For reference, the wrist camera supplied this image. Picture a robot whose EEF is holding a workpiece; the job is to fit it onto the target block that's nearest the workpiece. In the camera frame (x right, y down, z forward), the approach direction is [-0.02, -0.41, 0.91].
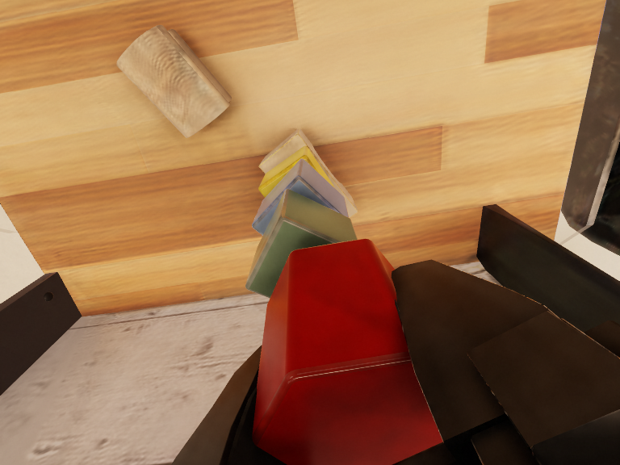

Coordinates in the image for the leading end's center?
(336, 294)
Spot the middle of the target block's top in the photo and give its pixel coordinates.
(302, 272)
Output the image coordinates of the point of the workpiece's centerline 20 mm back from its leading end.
(348, 346)
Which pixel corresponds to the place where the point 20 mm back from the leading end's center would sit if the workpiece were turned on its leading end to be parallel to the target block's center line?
(345, 344)
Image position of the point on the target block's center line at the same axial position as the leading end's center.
(302, 284)
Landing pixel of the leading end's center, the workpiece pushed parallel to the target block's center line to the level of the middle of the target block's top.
(334, 282)
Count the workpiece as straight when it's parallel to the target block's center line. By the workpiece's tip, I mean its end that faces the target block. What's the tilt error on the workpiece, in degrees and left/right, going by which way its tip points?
2° left
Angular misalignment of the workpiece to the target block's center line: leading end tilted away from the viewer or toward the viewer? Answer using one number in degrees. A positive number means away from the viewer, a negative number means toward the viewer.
-3
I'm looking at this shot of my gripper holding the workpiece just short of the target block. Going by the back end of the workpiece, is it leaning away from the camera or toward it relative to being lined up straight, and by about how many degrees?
Away from the camera, 3°
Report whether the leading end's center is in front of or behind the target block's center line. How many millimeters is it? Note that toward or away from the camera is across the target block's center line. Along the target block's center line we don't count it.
5.0 mm behind
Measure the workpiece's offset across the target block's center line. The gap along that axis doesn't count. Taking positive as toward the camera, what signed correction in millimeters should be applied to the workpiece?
+5.0 mm
